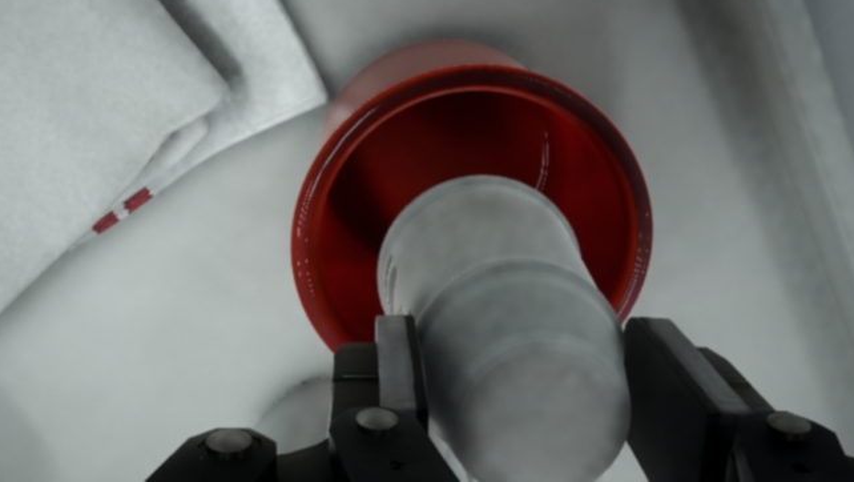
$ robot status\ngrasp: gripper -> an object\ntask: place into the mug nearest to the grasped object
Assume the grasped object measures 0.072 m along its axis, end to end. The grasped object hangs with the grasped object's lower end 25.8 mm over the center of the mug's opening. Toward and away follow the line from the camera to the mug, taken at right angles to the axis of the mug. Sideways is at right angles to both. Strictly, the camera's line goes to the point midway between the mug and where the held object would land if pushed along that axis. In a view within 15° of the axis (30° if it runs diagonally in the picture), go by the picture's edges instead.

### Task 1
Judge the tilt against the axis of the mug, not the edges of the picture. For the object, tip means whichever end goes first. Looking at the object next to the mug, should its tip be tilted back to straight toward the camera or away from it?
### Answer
Its tip should be tilted back toward the camera.
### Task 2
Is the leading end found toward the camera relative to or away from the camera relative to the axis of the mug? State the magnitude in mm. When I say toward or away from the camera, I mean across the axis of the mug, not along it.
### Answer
5 mm toward
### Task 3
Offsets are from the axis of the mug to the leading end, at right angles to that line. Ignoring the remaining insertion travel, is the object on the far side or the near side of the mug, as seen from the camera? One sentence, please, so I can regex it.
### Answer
It is on the near side.
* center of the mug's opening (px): [470, 247]
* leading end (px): [478, 273]
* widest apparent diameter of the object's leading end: 203 px
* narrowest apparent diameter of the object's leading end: 190 px
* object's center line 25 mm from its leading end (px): [495, 314]
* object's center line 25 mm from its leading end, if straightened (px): [497, 322]
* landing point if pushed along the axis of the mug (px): [462, 231]
